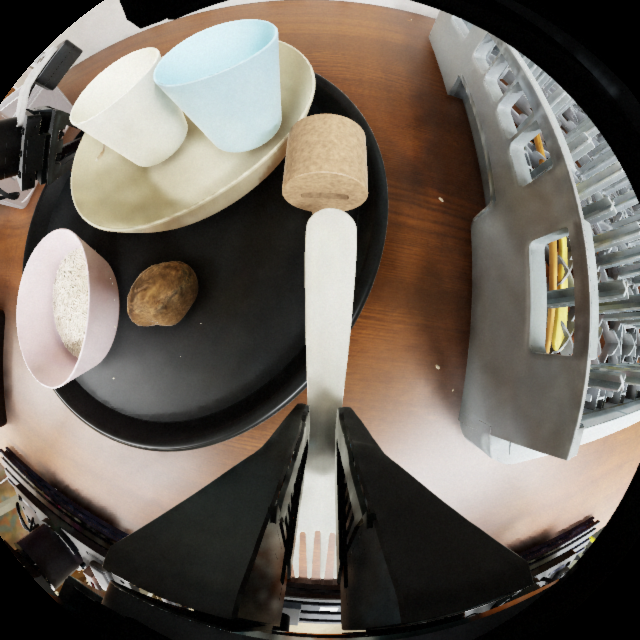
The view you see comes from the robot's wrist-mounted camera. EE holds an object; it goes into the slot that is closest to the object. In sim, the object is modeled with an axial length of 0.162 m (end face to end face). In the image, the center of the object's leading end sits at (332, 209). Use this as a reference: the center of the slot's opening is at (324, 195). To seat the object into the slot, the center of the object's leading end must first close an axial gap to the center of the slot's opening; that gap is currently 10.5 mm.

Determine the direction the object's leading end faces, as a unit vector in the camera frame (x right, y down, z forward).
[0.05, -0.98, 0.21]
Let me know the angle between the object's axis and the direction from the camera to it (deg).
54 deg
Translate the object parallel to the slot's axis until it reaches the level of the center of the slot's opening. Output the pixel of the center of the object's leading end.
(332, 189)
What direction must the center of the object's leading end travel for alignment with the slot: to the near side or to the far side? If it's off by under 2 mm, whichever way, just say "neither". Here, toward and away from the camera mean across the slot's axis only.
far side
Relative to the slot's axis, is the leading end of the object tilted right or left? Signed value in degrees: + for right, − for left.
+1
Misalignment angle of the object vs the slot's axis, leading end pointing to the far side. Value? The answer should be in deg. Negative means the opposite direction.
+10
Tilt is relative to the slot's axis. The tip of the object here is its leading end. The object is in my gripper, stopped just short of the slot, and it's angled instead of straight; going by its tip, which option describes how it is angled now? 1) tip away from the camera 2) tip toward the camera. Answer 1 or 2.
1
